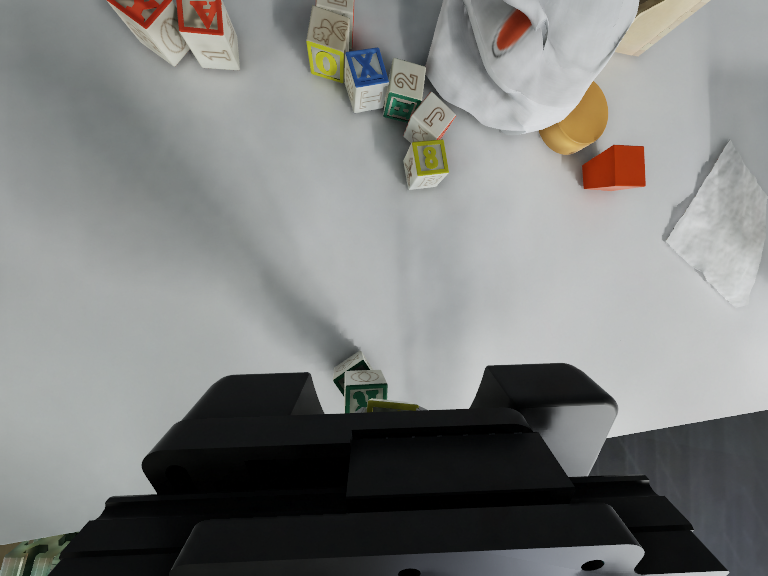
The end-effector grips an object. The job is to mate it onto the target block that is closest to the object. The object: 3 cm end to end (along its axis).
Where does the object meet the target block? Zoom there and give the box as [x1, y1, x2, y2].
[300, 360, 430, 490]
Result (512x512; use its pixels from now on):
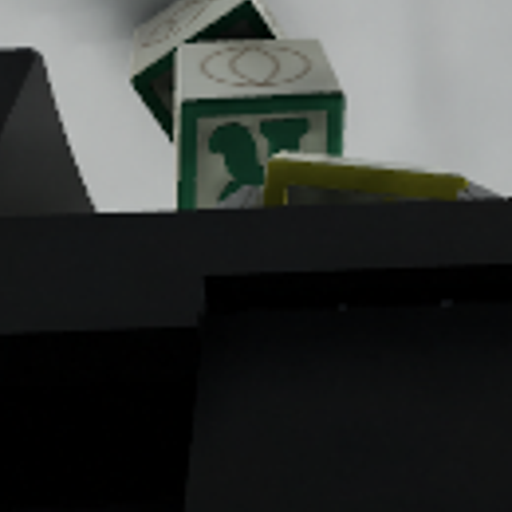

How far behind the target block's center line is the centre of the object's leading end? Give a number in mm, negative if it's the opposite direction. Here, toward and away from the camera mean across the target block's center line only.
11.9

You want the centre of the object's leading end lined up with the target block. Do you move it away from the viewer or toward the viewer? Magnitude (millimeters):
11.9 mm toward

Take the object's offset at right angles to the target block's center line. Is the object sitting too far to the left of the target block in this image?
No

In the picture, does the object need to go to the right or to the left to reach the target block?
It needs to go to the left.

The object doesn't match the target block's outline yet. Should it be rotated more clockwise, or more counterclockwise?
It should be rotated more counterclockwise.

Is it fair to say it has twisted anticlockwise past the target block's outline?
No

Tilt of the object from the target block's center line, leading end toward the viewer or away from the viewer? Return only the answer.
away

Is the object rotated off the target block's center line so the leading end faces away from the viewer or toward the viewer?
away

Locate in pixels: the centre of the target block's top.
(262,179)

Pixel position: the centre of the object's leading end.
(354,256)

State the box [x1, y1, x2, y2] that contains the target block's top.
[174, 91, 347, 270]

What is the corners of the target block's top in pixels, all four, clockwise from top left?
(177,100), (347,91), (344,256), (174,270)

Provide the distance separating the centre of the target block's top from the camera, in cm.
18.6 cm

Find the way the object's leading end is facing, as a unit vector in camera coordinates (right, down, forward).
[0.00, 0.40, 0.92]

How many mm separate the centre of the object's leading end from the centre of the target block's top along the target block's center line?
11.8 mm

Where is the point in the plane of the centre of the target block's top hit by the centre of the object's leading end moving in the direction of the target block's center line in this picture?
(341,218)
